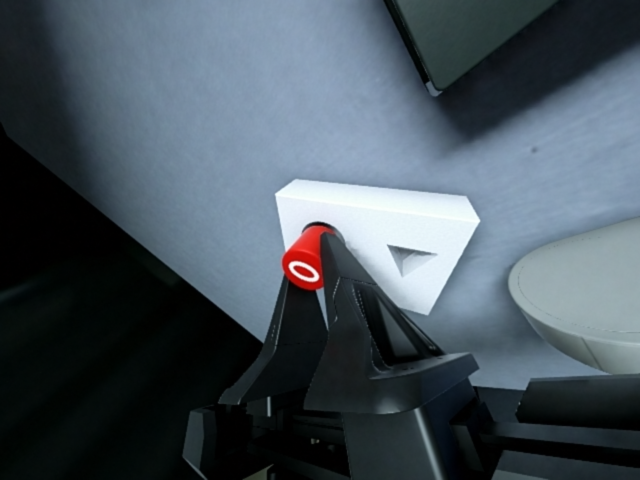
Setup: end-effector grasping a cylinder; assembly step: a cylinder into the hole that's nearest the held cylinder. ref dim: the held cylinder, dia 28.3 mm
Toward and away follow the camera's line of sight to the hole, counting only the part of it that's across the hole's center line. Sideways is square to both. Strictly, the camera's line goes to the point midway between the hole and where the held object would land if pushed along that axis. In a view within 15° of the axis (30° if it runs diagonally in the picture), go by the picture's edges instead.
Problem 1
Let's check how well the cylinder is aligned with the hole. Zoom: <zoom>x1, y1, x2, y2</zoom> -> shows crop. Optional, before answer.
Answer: <zoom>270, 190, 380, 300</zoom>
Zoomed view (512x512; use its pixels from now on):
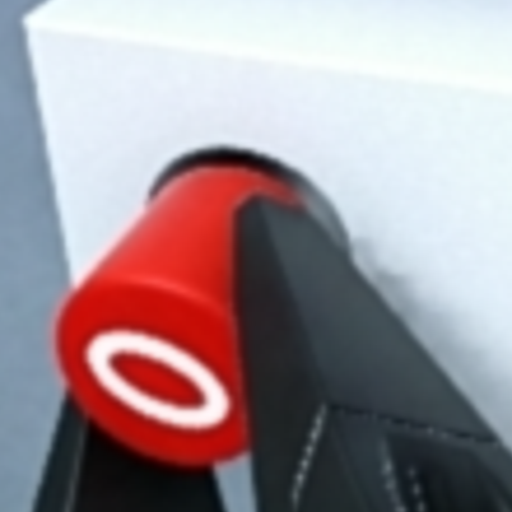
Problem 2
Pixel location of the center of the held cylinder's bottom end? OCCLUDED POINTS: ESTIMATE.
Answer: (239, 253)
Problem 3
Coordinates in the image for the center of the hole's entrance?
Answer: (245, 242)
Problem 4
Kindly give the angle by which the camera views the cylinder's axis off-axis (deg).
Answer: 38
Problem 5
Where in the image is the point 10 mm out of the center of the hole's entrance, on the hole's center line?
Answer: (219, 284)
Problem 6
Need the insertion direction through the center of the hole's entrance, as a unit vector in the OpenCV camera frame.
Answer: [0.35, -0.57, 0.74]
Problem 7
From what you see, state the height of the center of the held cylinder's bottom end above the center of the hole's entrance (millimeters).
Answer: 3
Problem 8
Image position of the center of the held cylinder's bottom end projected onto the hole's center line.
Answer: (237, 254)
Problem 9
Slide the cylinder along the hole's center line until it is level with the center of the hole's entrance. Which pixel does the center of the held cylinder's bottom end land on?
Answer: (247, 241)
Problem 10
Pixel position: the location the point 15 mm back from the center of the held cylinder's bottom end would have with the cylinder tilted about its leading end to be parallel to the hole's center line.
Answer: (199, 321)
